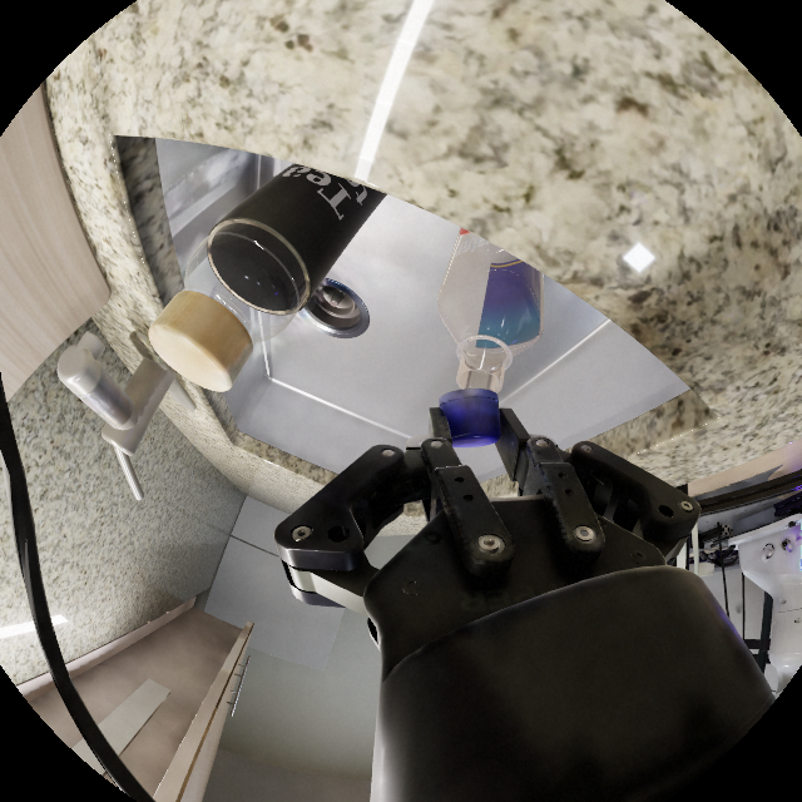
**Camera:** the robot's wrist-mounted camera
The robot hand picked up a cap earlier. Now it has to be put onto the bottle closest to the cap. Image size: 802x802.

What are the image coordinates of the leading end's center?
(468, 398)
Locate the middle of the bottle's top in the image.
(479, 382)
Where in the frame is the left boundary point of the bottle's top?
(456, 378)
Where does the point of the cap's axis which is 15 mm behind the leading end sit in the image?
(470, 426)
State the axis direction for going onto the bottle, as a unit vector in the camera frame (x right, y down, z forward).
[0.28, -0.83, 0.48]
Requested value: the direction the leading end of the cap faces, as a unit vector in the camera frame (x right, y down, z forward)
[-0.01, -0.95, 0.31]
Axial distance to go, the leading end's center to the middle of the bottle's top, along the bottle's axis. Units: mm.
11.5 mm
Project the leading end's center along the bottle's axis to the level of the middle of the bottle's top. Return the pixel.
(472, 380)
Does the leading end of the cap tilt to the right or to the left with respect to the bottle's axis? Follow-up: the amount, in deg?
15° left
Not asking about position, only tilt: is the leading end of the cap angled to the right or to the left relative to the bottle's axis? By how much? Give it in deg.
15° left
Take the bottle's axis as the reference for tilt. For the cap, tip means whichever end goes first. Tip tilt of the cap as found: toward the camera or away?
As found, the tip is tilted 14° toward the camera.
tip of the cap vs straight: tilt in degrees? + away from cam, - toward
-14°
